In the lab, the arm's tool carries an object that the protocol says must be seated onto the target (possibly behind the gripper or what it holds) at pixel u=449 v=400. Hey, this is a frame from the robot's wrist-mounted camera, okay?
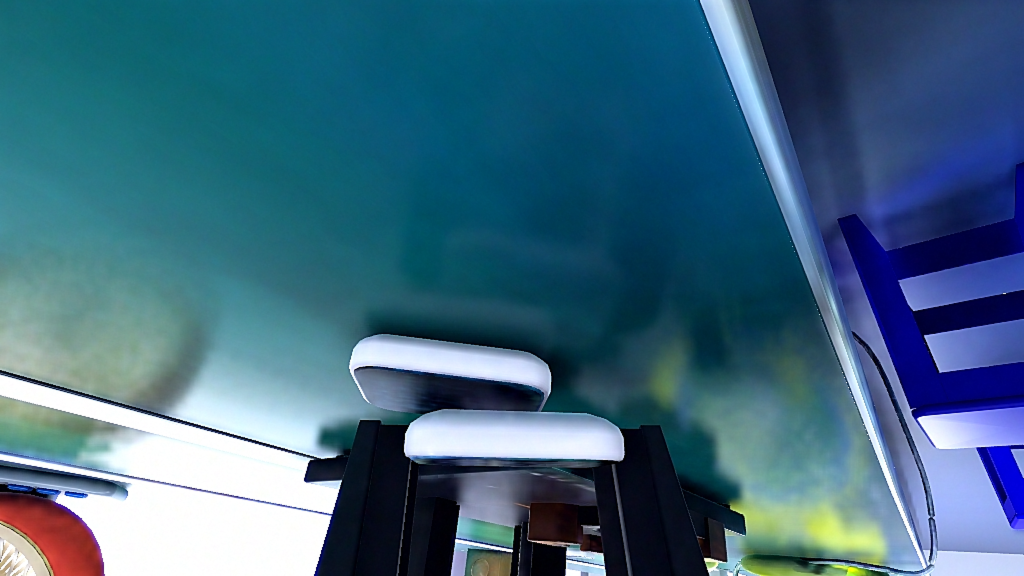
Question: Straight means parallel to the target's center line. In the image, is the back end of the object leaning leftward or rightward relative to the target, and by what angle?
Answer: Rightward, 5°
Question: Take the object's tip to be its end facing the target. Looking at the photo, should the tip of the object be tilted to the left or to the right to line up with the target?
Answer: To the right.
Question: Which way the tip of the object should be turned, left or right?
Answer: It should be turned to the right.
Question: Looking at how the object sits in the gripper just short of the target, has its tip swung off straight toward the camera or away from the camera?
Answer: Its tip has swung 8° toward the camera.
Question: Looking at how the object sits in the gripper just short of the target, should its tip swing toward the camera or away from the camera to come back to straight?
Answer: Its tip should swing 8° away from the camera.
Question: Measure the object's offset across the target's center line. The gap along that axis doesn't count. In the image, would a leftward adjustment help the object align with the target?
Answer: Yes
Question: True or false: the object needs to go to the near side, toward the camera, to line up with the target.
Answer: False
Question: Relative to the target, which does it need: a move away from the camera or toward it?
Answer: away
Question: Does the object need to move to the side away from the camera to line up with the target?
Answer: Yes
